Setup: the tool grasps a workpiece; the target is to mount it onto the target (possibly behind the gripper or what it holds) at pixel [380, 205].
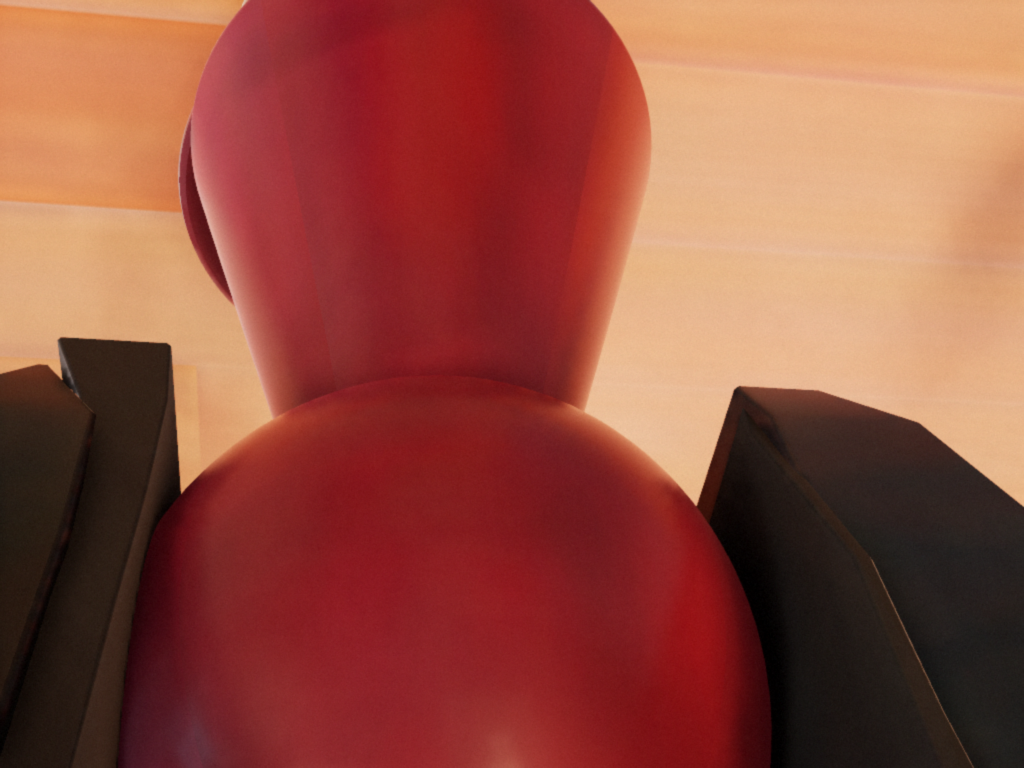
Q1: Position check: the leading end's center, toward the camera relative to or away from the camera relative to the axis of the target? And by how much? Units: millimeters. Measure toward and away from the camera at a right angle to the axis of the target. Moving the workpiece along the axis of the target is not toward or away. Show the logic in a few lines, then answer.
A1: Leading end at (425, 159), target at (380, 205)
Gap along the axis ≈ 15.6 mm
Pushed straight on, it lands at (420, 98)
Its miss has a component of 107.2 px toward the camera
Scale that way ≈ 9.46 px/mm
Offset = 107.2 / 9.46 = 11.3 mm
=> Toward, 11.3 mm

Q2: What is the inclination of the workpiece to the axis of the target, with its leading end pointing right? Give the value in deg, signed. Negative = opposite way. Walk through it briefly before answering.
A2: Leading end at (425, 159)
50 mm back along its center line: (437, 628)
If it were straight, that would be at (453, 554)
The difference has a component of 15.7 px left
At about 20.21 px/mm, that's 15.7 / 20.21 = 0.8 mm
Its tail end leans asin(0.8 / 50) = 1° that way, so its leading end points right
=> 1

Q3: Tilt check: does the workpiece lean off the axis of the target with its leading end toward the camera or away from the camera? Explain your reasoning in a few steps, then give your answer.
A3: If it were straight, the workpiece would be seen about 22° from end-on
It's seen about 28° from end-on
Its tail end leans 28 - 22 = 6° away from the camera, so its leading end points toward the camera
=> Toward

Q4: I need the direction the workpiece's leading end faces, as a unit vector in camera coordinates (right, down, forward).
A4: [-0.07, -0.64, 0.77]

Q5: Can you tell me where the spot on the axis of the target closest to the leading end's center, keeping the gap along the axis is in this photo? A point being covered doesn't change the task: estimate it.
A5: (378, 276)

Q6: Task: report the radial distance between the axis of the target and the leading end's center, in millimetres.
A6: 12.1 mm
